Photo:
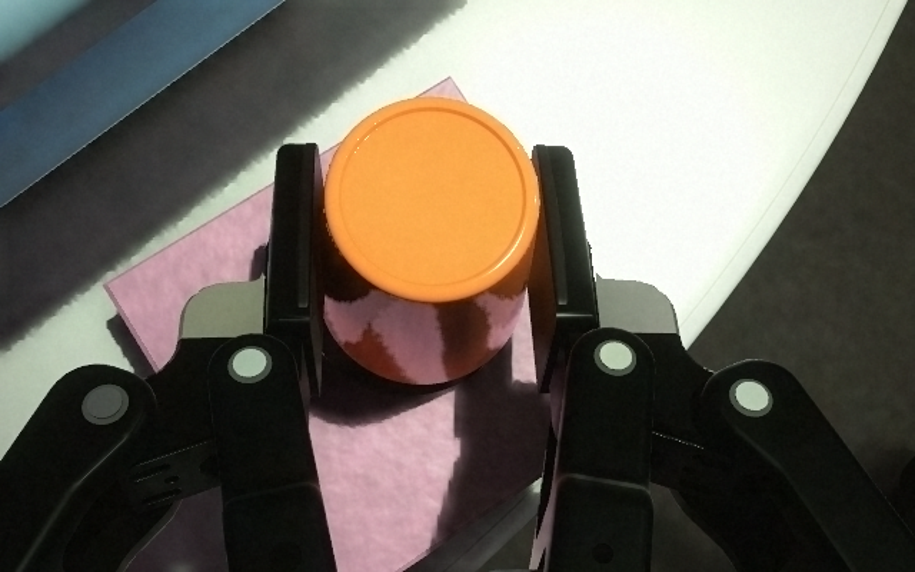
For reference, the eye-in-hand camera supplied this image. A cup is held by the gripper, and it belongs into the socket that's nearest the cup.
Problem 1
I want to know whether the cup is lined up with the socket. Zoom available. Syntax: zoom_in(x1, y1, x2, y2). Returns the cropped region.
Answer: zoom_in(180, 160, 560, 540)
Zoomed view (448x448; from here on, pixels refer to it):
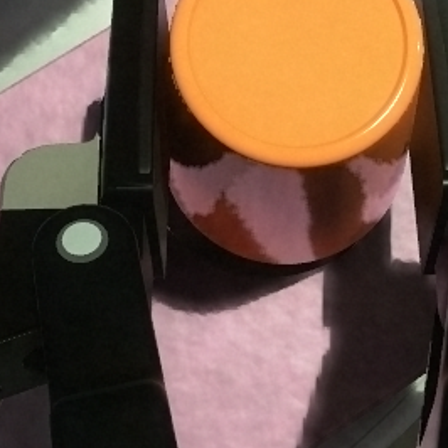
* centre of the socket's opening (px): [270, 147]
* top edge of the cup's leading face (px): [285, 26]
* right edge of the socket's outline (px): [398, 148]
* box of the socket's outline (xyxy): [140, 22, 397, 276]
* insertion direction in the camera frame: [-0.06, 0.15, 0.99]
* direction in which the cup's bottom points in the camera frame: [-0.07, 0.22, 0.97]
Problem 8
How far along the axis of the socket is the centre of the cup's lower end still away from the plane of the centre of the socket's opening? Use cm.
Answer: Unclear when looking along the axis: probably 0.00 to 1.50 cm. A side view would settle it.
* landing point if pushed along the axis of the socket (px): [283, 149]
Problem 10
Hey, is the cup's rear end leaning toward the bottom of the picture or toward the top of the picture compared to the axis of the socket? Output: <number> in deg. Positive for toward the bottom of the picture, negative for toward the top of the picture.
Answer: -4
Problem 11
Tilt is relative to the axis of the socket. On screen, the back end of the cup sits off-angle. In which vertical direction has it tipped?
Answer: Up
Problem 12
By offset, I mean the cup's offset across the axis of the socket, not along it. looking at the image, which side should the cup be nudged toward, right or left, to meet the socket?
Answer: left
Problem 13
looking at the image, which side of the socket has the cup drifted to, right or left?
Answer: right
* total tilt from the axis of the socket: 4°
